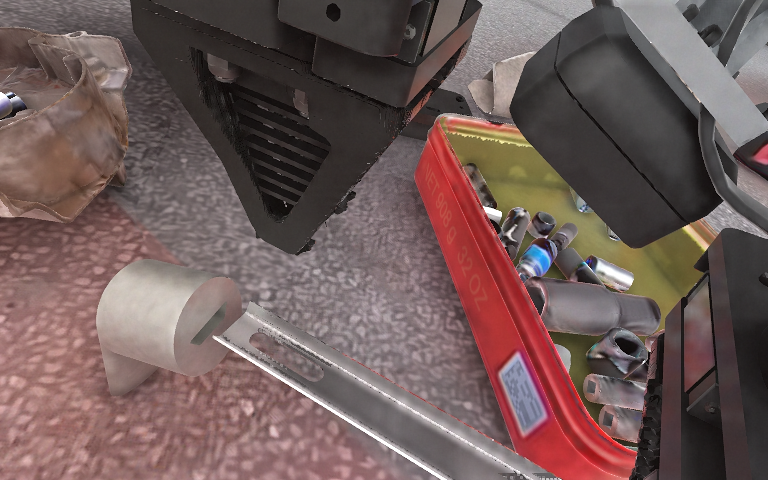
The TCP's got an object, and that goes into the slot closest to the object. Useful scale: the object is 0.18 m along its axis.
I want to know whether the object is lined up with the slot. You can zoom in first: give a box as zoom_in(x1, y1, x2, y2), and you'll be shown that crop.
zoom_in(60, 180, 360, 480)
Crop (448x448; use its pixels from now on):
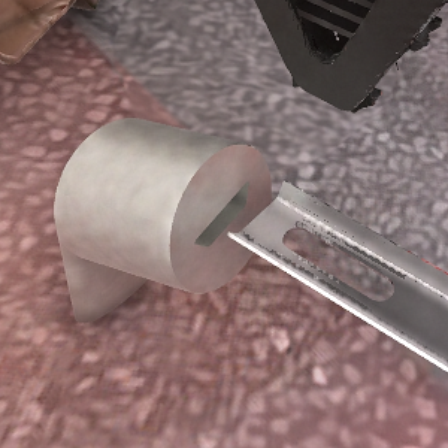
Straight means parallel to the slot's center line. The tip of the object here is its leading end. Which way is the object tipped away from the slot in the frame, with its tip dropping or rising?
rising
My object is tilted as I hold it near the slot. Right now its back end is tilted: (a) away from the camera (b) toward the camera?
a
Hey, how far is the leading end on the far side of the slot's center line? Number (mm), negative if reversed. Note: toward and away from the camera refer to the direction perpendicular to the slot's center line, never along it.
2.6
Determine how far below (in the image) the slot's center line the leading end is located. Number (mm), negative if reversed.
-3.7
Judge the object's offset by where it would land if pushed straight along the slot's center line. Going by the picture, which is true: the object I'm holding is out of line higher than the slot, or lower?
higher
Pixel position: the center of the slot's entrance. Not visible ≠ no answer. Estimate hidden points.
(225, 217)
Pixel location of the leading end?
(258, 211)
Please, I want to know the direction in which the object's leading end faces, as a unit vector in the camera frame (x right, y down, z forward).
[-0.87, -0.42, 0.27]
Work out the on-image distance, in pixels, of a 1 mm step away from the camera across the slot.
2.3
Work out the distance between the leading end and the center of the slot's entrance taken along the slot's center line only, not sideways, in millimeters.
6.9 mm
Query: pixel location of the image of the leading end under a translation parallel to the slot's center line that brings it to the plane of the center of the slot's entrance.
(236, 205)
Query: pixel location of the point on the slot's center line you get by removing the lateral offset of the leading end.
(247, 223)
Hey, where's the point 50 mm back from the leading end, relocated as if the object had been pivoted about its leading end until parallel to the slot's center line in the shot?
(432, 257)
